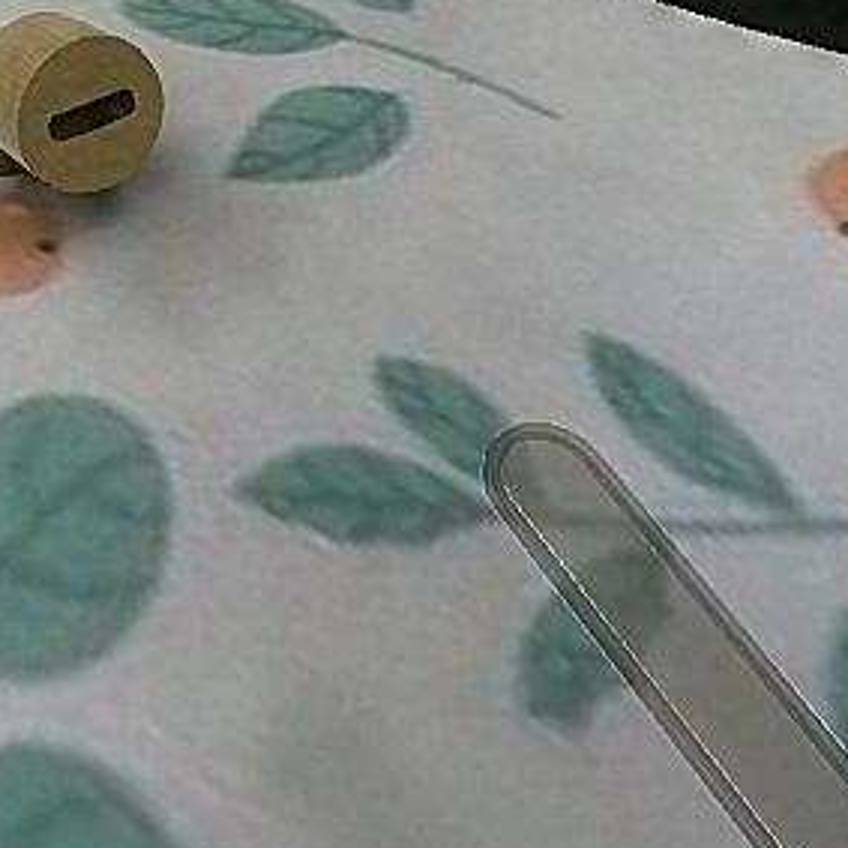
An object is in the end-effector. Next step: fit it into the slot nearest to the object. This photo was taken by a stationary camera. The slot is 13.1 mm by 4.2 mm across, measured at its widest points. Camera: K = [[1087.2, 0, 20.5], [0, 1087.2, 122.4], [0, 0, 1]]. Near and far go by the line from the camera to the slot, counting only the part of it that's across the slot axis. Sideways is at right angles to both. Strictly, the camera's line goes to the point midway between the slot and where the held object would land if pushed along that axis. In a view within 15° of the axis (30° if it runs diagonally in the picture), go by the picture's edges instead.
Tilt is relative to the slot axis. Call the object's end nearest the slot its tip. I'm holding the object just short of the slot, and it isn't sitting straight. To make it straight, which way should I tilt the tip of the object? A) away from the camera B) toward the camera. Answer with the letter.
A

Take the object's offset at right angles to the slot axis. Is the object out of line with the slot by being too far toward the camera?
No

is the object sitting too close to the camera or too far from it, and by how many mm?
too far from the camera, 5.4 mm

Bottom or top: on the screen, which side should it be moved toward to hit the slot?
top

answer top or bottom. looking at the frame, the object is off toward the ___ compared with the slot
bottom

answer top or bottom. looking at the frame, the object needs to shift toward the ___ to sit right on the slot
top

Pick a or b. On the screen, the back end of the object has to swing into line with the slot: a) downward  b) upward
b

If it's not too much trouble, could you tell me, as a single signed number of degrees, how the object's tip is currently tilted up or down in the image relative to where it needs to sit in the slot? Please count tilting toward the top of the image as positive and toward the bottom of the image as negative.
+21°

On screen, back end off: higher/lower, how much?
Lower, 21°
